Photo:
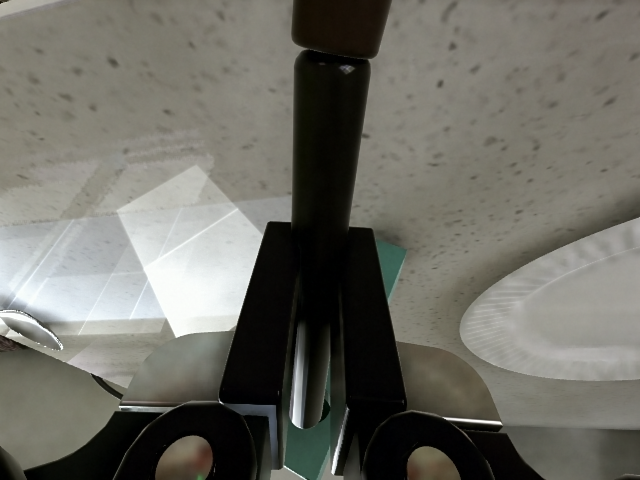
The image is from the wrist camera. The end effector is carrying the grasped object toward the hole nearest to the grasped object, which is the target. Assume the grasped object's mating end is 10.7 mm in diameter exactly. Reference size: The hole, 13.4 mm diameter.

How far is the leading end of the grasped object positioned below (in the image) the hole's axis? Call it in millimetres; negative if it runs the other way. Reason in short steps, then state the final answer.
Leading end at (305, 413), hole at (312, 403)
Gap along the axis ≈ 13.8 mm
Pushed straight in, it lands at (307, 422)
Its miss has a component of 18.9 px toward the bottom of the picture
Scale that way ≈ 3.07 px/mm
Offset = 18.9 / 3.07 = 6.2 mm
=> 6.2

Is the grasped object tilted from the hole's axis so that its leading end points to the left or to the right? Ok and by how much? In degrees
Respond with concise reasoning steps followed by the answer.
Leading end at (305, 413)
50 mm back along its center line: (312, 311)
If it were straight, that would be at (290, 362)
The difference has a component of 19.4 px to the right
At about 4.63 px/mm, that's 19.4 / 4.63 = 4.2 mm
Its tail end leans asin(4.2 / 50) = 5° that way, so its leading end points to the left
=> 5° left

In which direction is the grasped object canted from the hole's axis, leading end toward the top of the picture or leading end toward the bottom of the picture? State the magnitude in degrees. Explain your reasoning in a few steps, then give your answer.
Leading end at (305, 413)
50 mm back along its center line: (312, 311)
If it were straight, that would be at (290, 362)
The difference has a component of 53.0 px toward the top of the picture
At about 4.47 px/mm, that's 53.0 / 4.47 = 11.9 mm
Its tail end leans asin(11.9 / 50) = 14° that way, so its leading end points toward the bottom of the picture
=> 14° down
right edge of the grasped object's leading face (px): (321, 414)
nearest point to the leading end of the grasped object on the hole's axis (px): (311, 393)
